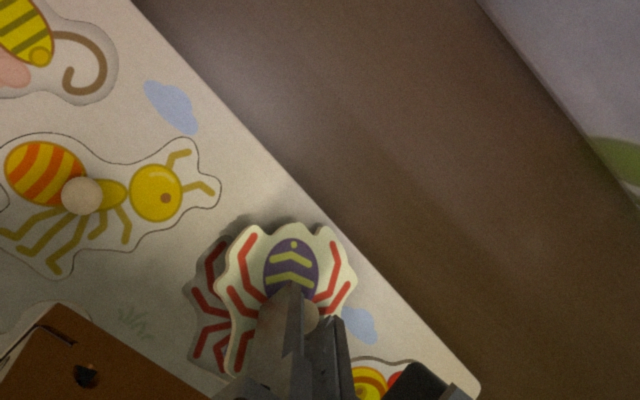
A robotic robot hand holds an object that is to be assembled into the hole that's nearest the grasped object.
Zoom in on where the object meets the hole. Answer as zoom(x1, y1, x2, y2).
zoom(160, 60, 500, 400)
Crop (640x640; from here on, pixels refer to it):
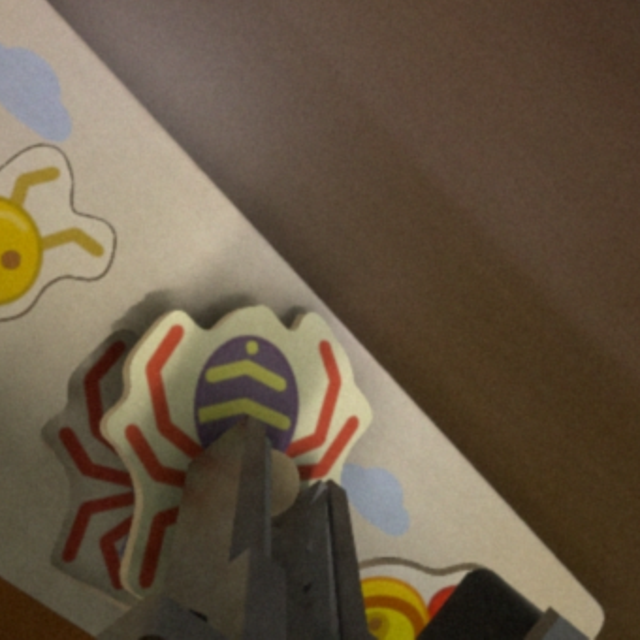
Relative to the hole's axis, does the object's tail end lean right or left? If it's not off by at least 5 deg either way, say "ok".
Right
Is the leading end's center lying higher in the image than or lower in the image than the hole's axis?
Higher
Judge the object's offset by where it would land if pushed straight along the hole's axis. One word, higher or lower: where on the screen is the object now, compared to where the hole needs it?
higher
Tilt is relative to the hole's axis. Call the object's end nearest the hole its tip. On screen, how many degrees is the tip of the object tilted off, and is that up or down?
16°, down
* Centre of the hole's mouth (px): (184, 466)
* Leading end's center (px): (241, 458)
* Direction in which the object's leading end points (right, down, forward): [-0.54, 0.12, 0.83]
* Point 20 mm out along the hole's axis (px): (208, 503)
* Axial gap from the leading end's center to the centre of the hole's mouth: 16.1 mm
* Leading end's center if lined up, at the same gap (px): (203, 495)
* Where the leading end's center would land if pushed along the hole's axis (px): (219, 431)
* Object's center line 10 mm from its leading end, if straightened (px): (256, 476)
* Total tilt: 21 deg
